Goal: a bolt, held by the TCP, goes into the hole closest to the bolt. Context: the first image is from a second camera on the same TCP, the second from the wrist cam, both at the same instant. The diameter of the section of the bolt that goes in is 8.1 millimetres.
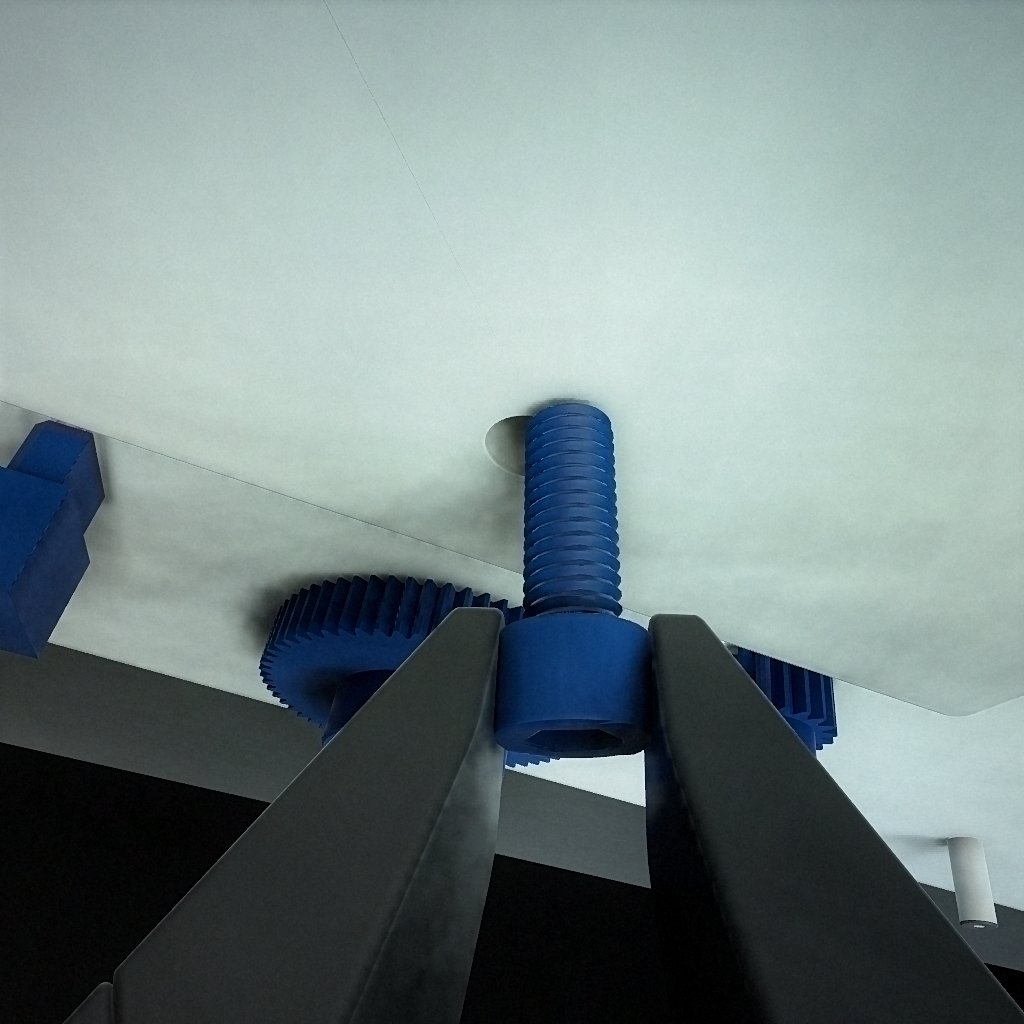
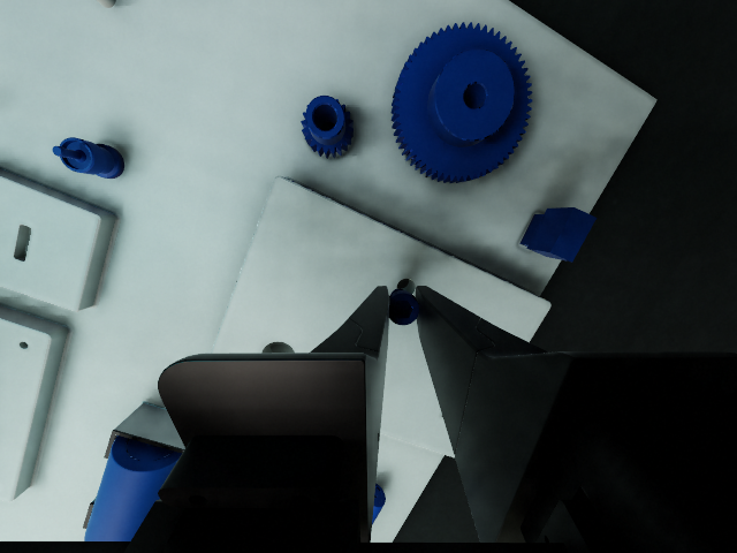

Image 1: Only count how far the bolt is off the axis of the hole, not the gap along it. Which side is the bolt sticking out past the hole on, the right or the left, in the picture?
right
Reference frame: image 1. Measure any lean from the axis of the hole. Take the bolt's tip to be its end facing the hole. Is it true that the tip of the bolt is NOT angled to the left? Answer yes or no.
no
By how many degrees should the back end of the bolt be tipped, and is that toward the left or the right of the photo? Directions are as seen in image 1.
8°, toward the left.
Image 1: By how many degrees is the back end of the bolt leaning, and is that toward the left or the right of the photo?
8°, toward the right.
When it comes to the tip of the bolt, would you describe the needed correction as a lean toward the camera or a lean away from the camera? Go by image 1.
Away
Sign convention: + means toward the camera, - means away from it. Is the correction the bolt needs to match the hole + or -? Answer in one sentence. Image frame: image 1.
The correction is -.
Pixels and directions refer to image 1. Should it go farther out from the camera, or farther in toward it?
Farther out from the camera, 5 mm.
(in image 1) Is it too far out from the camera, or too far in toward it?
Too far in toward the camera, 5 mm.
